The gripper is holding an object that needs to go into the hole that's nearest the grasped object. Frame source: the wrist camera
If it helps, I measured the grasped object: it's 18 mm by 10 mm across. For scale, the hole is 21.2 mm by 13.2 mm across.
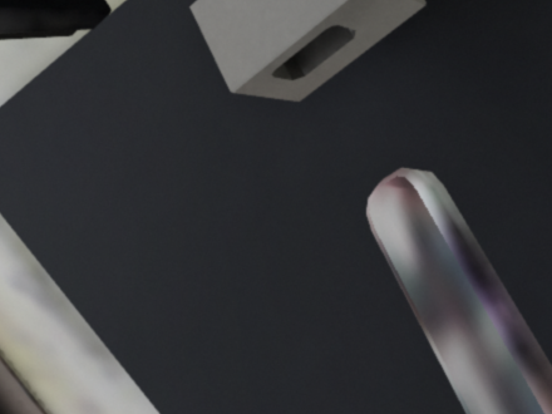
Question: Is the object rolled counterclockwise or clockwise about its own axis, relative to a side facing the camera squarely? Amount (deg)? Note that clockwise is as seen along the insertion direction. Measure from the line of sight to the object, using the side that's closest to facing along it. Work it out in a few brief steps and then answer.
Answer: Across its leading end, its midline runs from (375, 196) to (409, 163)
Square to the camera, that would run from (368, 193) to (415, 167)
So it's rolled about 31° counterclockwise
Final answer: 31° counterclockwise
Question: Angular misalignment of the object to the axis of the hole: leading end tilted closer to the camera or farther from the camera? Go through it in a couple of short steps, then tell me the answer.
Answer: If it were straight, the object would be seen about 78° from end-on
It's seen about 64° from end-on
Its tail end leans 78 - 64 = 14° closer to the camera, so its leading end points farther from the camera
Final answer: farther
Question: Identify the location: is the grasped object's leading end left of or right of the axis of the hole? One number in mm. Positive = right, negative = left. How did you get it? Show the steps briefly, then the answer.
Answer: Leading end at (392, 180), hole at (314, 54)
Gap along the axis ≈ 35.8 mm
Pushed straight in, it lands at (323, 52)
Its miss has a component of 8.4 px right
Scale that way ≈ 4.16 px/mm
Offset = 8.4 / 4.16 = 2.0 mm
Final answer: 2.0
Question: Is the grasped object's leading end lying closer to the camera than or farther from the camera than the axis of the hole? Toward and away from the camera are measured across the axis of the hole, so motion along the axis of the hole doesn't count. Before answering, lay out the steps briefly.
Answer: Leading end at (392, 180), hole at (314, 54)
Gap along the axis ≈ 35.8 mm
Pushed straight in, it lands at (323, 52)
Its miss has a component of 2.6 px farther from the camera
Scale that way ≈ 1.66 px/mm
Offset = 2.6 / 1.66 = 1.6 mm
Final answer: farther
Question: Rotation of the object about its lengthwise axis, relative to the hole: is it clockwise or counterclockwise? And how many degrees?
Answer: 8° counterclockwise
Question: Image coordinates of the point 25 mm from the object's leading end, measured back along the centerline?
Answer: (444, 275)
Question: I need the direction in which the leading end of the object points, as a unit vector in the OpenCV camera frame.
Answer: [-0.41, -0.75, 0.52]
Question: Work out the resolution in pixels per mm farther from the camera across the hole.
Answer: 1.7
